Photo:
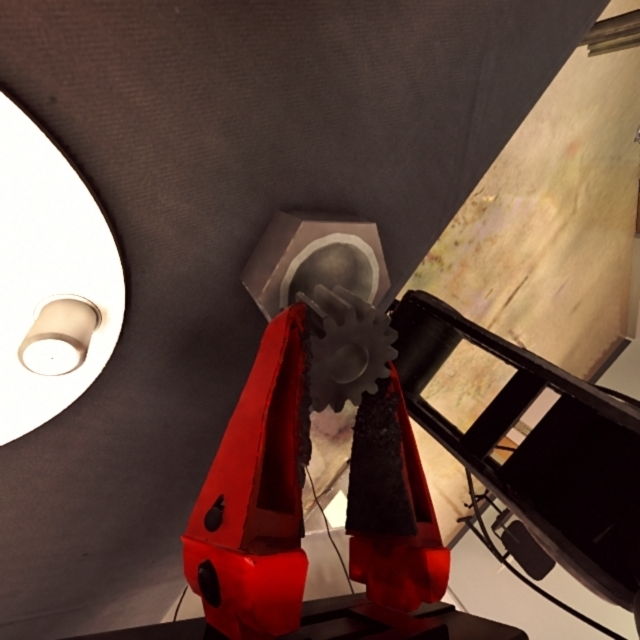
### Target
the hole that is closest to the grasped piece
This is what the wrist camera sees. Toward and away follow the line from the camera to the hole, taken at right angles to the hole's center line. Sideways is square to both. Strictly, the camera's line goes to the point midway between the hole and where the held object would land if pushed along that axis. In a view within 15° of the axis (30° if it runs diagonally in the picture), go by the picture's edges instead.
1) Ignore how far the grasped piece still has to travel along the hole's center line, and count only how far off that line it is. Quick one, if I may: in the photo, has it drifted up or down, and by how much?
Down, 17.0 mm

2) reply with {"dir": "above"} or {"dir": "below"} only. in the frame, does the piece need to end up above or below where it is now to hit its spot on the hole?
{"dir": "above"}

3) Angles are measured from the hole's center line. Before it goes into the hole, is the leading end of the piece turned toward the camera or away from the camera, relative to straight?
away

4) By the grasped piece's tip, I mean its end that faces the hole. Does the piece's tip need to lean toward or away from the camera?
It needs to lean toward the camera.
